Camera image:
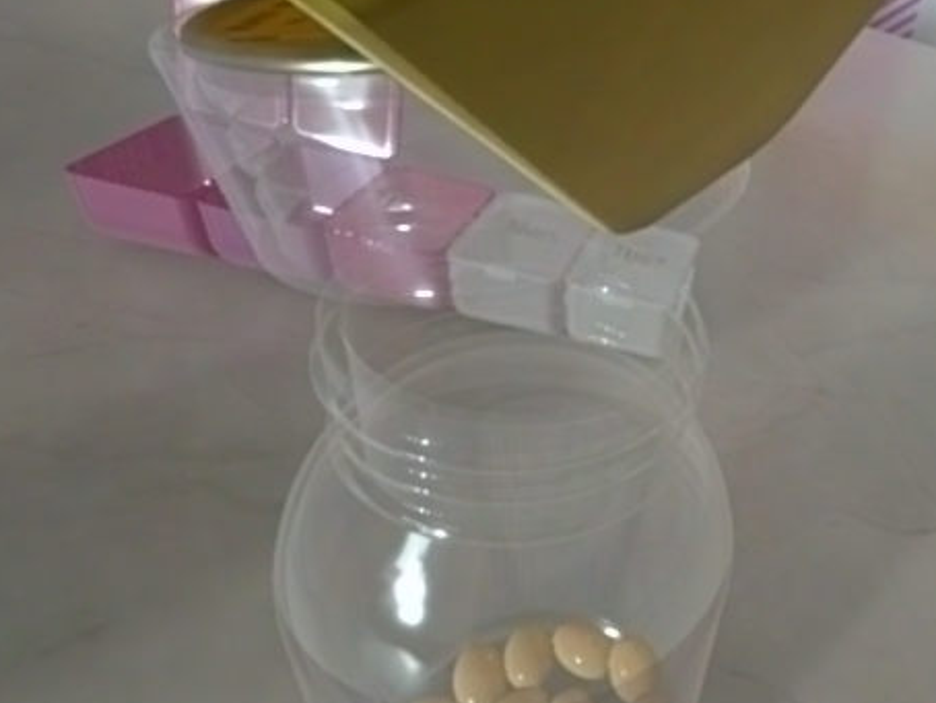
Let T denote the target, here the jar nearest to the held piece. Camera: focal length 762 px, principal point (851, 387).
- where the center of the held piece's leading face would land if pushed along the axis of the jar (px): (523, 304)
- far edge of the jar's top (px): (524, 216)
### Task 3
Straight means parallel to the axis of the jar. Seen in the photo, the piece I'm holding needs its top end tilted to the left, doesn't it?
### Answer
No
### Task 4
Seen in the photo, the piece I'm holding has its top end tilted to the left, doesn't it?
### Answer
Yes
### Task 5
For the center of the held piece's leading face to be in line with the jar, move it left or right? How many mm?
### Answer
0 mm
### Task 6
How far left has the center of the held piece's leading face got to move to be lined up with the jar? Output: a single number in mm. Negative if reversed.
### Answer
0
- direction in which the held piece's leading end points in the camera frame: [0.02, 0.79, 0.61]
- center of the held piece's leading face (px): (521, 187)
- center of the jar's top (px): (525, 305)
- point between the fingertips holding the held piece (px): (570, 116)
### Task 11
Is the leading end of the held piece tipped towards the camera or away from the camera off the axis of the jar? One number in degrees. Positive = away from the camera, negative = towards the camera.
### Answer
-6
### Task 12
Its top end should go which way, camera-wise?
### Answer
Toward the camera.
